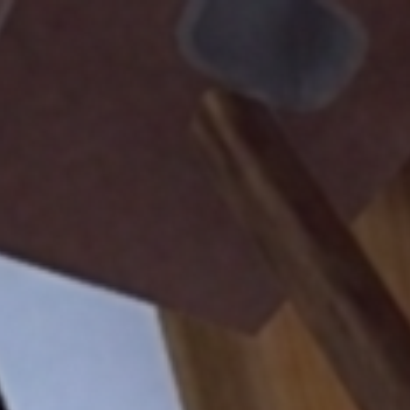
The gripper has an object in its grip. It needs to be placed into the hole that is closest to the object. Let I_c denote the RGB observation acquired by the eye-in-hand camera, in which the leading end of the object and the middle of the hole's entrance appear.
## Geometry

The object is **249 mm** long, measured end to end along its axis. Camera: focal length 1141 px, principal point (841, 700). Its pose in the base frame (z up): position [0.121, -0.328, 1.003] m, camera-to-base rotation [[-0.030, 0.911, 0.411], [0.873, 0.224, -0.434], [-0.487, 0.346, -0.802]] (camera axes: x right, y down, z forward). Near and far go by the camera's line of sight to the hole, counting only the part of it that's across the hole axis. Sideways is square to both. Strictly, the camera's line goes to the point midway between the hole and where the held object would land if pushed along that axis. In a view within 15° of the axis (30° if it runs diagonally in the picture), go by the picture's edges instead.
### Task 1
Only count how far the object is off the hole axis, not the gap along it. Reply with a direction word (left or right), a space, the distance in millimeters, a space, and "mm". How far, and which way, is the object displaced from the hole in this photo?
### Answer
left 4 mm
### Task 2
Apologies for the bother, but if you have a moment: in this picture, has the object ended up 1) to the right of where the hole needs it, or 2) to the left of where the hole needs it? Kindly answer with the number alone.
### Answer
2
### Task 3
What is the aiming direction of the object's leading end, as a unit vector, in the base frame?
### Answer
[-0.62, -0.76, -0.18]
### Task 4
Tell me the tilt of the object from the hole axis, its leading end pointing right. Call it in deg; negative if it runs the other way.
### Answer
-20
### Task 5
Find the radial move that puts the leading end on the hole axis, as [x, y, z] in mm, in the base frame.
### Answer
[1.5, 1.3, -4.0]
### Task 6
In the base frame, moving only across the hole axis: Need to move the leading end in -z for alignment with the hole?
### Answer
Yes
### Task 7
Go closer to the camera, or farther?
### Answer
Farther.
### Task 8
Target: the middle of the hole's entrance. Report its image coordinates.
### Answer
(274, 41)
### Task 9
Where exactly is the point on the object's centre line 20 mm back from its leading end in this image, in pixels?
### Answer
(342, 298)
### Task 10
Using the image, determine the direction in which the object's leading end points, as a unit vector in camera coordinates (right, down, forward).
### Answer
[-0.56, -0.80, 0.22]
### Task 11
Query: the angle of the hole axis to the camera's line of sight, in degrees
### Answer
42°
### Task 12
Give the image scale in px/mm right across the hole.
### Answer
13.1
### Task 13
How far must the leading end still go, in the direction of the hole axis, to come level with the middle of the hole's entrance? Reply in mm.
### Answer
11 mm
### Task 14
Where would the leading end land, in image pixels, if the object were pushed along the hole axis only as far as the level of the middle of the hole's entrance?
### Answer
(218, 15)
